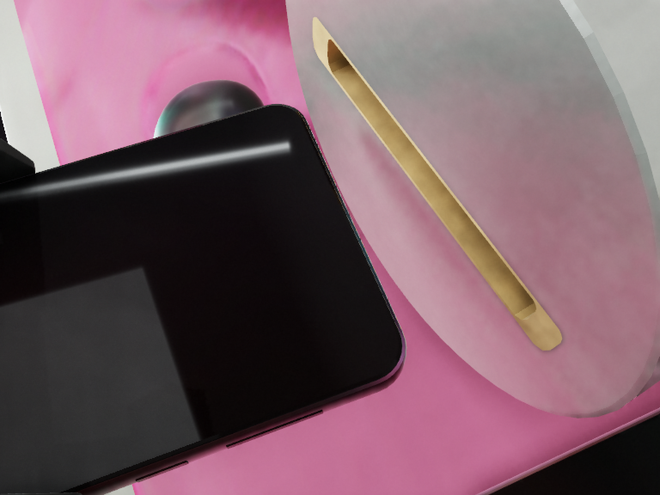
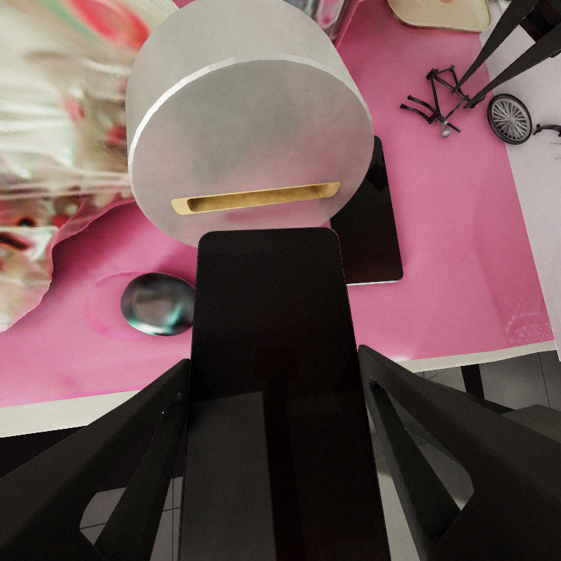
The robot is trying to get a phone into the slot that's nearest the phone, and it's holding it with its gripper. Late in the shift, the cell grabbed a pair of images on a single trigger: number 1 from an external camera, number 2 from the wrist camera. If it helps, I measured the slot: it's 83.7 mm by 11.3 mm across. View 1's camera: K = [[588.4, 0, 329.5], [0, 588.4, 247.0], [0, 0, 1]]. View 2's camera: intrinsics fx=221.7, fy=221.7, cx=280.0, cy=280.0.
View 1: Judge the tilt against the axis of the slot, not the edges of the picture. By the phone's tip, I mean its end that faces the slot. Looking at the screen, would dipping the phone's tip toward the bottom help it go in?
No
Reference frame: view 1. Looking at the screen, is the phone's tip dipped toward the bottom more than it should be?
Yes
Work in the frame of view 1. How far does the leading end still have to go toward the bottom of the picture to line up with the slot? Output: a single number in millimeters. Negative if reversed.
-3.2
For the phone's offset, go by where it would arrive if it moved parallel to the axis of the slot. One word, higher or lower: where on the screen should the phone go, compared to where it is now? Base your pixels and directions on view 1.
higher
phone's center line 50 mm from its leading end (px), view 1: (145, 287)
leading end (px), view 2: (269, 231)
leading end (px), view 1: (351, 221)
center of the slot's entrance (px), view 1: (418, 170)
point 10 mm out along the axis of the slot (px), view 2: (266, 211)
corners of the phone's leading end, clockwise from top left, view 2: (205, 229), (331, 225), (328, 232), (209, 236)
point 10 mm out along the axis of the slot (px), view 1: (383, 188)
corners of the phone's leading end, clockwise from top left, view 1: (302, 104), (413, 350), (410, 363), (304, 124)
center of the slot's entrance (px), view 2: (262, 197)
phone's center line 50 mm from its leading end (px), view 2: (273, 314)
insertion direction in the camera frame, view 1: [0.86, -0.46, 0.23]
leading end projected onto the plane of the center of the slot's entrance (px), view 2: (262, 205)
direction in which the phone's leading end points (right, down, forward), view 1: [0.94, -0.31, 0.13]
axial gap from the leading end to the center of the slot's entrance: 18.6 mm
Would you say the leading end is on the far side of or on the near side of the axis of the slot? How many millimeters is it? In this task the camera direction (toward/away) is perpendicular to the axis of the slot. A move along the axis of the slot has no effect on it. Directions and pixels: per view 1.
far side, 6.3 mm
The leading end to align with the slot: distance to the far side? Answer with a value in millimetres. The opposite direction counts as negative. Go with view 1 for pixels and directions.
-6.3
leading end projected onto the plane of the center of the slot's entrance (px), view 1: (415, 187)
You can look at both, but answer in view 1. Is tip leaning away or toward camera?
toward
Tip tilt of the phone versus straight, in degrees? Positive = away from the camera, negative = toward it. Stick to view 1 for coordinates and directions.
-6°
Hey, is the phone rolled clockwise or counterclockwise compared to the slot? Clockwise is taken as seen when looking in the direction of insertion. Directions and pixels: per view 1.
counterclockwise
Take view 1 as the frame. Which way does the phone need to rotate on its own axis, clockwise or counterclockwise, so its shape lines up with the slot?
clockwise
